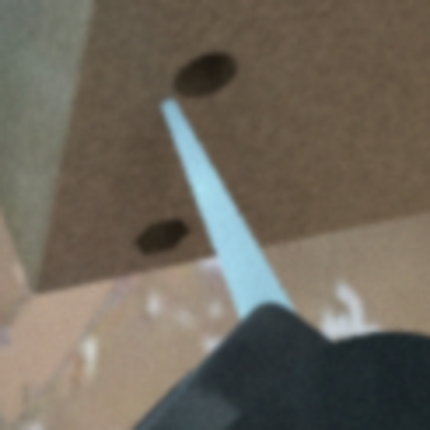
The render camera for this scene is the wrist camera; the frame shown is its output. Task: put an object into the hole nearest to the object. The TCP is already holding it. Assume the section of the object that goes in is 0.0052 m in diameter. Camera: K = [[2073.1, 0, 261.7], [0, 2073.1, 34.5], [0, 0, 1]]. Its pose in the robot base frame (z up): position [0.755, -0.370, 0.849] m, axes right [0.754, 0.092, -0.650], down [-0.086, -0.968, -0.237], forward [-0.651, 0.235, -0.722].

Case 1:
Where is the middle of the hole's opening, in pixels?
(205,75)
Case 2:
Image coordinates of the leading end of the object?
(168,104)
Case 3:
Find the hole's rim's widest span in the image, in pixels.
68 px
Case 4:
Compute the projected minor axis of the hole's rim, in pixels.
38 px
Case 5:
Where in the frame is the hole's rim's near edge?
(197,57)
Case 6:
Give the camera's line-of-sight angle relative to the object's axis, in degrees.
49°
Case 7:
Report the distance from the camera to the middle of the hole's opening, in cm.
20.4 cm
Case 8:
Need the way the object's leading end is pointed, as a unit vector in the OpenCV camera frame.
[-0.35, -0.66, 0.67]
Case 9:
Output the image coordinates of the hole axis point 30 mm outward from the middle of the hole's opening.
(322,324)
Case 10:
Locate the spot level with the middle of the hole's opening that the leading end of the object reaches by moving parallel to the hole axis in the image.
(165,96)
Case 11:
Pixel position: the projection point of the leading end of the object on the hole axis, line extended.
(209,83)
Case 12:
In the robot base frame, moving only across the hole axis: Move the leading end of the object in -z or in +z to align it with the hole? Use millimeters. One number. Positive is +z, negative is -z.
-2
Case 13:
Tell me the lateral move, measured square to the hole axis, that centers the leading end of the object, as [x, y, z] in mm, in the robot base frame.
[3.2, 2.3, -2.0]
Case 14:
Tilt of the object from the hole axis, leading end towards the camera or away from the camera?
away
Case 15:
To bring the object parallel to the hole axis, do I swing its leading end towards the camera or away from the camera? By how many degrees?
towards, 7°
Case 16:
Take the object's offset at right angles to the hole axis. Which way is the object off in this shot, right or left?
It's off to the left.
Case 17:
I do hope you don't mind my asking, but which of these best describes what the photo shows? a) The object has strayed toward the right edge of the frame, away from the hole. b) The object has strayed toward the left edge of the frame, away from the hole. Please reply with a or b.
b
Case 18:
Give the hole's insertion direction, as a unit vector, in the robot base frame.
[-0.58, 0.81, 0.00]
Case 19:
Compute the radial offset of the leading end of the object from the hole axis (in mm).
4 mm
